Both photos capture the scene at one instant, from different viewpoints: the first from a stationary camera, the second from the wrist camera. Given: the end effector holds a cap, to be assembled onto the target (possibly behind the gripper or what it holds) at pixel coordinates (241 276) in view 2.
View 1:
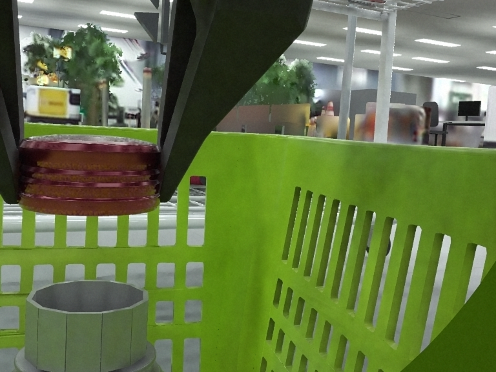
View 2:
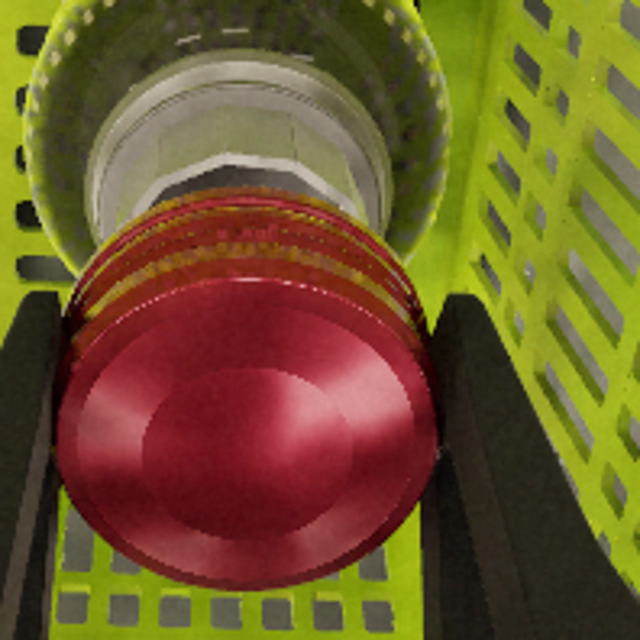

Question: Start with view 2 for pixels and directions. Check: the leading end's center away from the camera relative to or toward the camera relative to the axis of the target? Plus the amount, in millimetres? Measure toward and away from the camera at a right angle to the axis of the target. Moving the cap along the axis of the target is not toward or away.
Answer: 4.6 mm toward
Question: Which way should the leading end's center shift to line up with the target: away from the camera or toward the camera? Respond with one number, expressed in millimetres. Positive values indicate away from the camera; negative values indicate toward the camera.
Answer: 4.6
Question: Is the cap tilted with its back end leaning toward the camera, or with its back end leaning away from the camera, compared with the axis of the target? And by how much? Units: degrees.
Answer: 0 degrees
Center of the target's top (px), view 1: (89, 294)
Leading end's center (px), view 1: (90, 207)
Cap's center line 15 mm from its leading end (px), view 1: (91, 154)
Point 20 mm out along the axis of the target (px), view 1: (91, 224)
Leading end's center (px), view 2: (242, 346)
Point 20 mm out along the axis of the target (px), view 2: (245, 362)
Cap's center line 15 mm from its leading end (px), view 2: (246, 427)
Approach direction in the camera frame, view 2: [-0.11, -0.53, 0.84]
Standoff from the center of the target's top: 24.2 mm
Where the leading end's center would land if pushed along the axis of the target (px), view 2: (238, 244)
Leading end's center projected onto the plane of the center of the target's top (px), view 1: (87, 290)
